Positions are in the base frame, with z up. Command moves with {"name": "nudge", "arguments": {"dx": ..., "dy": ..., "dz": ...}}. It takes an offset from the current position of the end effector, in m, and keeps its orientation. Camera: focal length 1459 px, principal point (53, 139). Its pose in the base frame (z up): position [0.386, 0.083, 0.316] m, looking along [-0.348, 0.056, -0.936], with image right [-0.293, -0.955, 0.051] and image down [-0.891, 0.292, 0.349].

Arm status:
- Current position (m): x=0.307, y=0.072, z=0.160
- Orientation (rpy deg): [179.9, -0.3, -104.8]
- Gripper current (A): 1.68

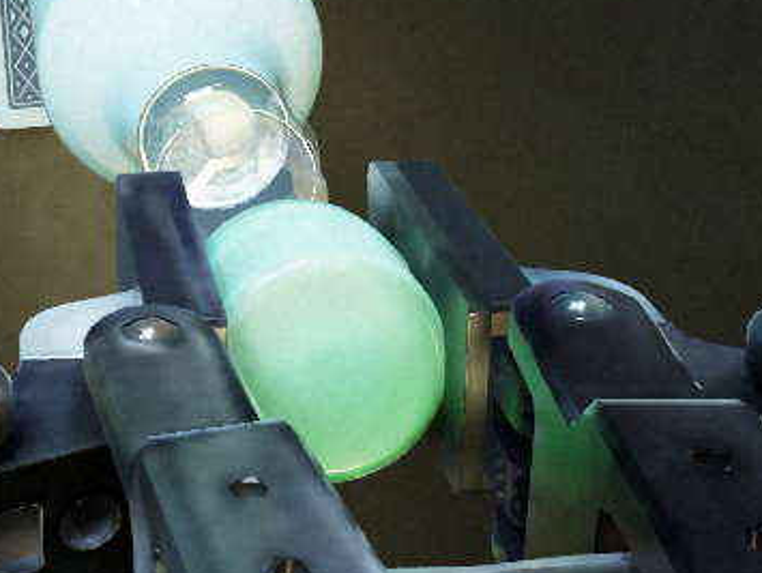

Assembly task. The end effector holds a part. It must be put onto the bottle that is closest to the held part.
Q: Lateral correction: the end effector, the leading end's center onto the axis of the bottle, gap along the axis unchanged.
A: {"name": "nudge", "arguments": {"dx": 0.002, "dy": 0.000, "dz": 0.000}}

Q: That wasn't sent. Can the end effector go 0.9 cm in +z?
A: {"name": "nudge", "arguments": {"dx": 0.000, "dy": 0.000, "dz": 0.009}}
